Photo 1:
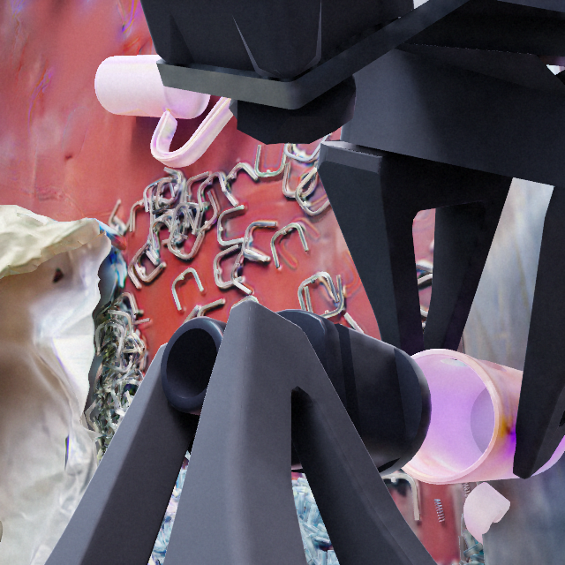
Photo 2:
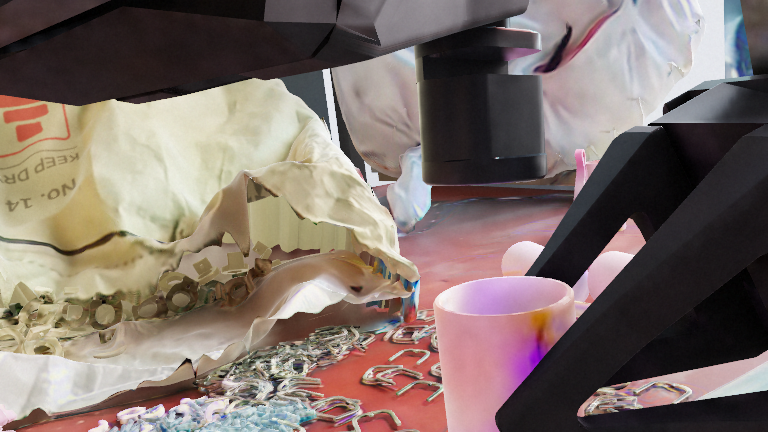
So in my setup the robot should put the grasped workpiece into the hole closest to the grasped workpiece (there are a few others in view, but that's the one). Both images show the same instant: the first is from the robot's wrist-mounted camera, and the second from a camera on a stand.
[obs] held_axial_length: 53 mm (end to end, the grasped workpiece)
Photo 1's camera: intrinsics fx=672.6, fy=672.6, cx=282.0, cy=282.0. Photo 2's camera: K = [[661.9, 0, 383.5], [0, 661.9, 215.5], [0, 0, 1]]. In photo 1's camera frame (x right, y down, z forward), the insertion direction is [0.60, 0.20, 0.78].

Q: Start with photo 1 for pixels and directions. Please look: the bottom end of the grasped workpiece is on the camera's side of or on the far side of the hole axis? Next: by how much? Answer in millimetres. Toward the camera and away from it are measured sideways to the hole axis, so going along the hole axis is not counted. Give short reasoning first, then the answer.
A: Photo 1: leading end at (372, 409), hole at (434, 414)
Photo 2: leading end at (484, 181), hole at (502, 294)
Let g be the gap along the axis, d the offset away from photo 1's camera, and s the offset downward in photo 1
s ≈ 0.2 mm
In photo 1 it looks 12.6 mm out along the axis: 0.41 g + 0.91 d = 12.6
In photo 2 it looks 25.1 mm out along the axis: 0.96 g + 0.24 d - 0.15 s = 25.1
Solving: g = 25.6 mm, d = 2.3 mm
Final answer: 2.3 mm to the far side

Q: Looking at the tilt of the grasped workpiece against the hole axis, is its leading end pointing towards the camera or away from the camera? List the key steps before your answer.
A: If it were straight, the grasped workpiece would be seen about 29° from end-on
It's seen about 31° from end-on
Its rear end leans 31 - 29 = 2° away from the camera, so its leading end points towards the camera
Final answer: towards

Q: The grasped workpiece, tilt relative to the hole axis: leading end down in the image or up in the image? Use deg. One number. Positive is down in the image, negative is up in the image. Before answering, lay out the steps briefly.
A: Leading end at (372, 409)
50 mm back along its center line: (203, 366)
If it were straight, that would be at (206, 391)
The difference has a component of 25.0 px up in the image
At about 6.77 px/mm, that's 25.0 / 6.77 = 3.7 mm
Its rear end leans asin(3.7 / 50) = 4° that way, so its leading end points down in the image
Final answer: 4

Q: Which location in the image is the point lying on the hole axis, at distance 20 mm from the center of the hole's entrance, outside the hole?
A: (395, 410)

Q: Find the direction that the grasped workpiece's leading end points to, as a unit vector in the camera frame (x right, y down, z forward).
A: [0.61, 0.27, 0.75]

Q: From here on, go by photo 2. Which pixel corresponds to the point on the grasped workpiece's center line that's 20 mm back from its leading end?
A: (479, 89)

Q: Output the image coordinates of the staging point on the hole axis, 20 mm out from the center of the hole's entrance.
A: (493, 206)

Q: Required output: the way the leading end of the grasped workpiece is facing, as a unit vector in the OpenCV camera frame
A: [0.07, 0.99, 0.10]

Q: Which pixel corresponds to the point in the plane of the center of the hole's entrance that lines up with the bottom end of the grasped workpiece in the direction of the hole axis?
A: (495, 292)

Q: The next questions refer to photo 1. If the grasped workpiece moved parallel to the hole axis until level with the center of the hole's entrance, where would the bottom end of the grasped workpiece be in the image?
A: (425, 414)

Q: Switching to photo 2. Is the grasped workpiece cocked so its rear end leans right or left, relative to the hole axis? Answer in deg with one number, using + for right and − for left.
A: 3

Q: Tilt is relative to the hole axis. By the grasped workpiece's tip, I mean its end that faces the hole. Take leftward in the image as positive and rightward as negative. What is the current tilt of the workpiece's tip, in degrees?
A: 3°
